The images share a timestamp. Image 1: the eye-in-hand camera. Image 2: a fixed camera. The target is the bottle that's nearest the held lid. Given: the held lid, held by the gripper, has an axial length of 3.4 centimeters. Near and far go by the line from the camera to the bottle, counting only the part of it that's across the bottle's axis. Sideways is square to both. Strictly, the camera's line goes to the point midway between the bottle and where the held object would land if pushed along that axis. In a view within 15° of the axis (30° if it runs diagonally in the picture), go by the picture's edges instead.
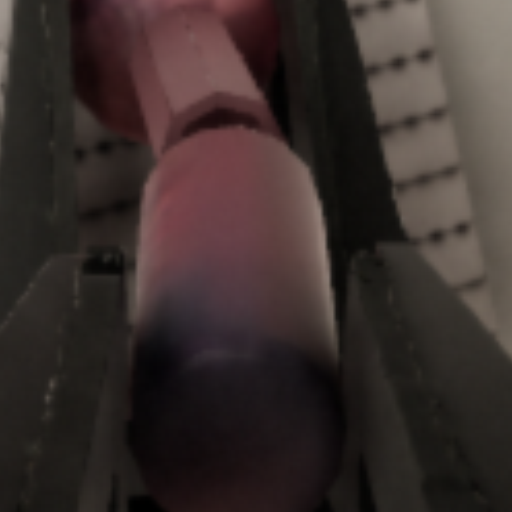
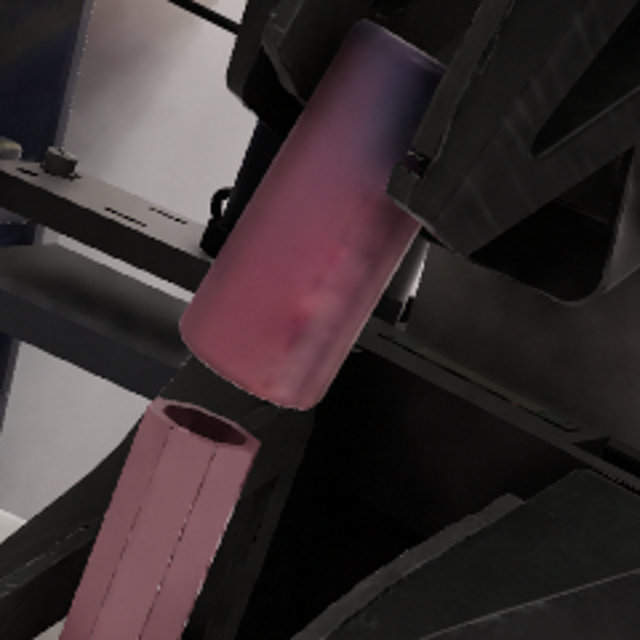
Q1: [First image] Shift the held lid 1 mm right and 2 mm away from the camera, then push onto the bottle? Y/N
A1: No. That move goes the wrong way. Swing the held lid's tail end 9 degrees right, pivoting on its leading end. Move the held lid 1 mm right and 2 mm towards the camera. Then push it straight on.
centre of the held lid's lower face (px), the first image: (230, 210)
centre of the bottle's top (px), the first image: (223, 155)
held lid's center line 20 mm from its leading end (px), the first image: (234, 332)
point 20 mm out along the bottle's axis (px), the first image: (265, 251)
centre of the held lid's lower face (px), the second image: (245, 369)
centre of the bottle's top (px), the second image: (205, 424)
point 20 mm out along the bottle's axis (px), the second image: (278, 233)
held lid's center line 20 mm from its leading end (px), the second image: (349, 190)
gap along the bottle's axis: 6 mm
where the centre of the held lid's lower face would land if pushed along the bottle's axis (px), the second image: (223, 426)
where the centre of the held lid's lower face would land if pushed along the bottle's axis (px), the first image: (218, 182)
